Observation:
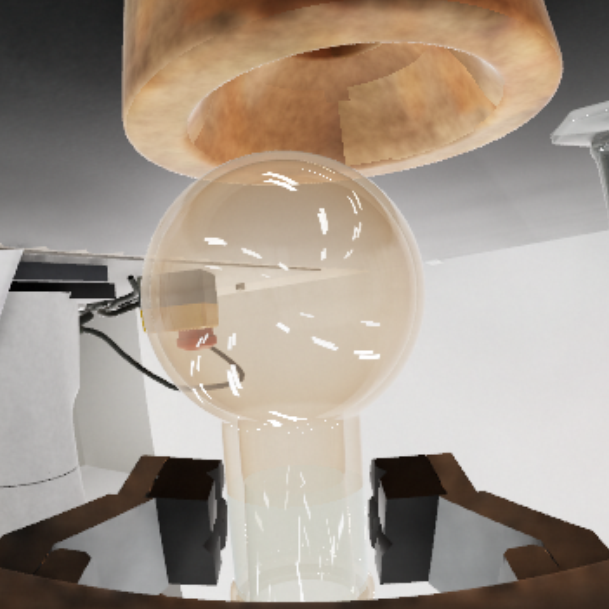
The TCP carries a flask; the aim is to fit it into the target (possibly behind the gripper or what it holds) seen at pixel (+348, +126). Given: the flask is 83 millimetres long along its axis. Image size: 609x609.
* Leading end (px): [277, 158]
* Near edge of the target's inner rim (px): [353, 46]
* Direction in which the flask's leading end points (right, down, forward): [-0.05, -0.99, 0.14]
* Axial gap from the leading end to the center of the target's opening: 3.6 mm
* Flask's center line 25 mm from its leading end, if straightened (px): [293, 296]
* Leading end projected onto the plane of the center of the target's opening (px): [275, 139]
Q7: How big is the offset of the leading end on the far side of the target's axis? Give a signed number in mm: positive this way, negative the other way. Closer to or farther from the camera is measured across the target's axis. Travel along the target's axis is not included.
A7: 2.1
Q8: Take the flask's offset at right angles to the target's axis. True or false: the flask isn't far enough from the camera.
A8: False
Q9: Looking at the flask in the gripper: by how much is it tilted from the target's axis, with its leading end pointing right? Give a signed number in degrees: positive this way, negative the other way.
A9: 4
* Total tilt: 4°
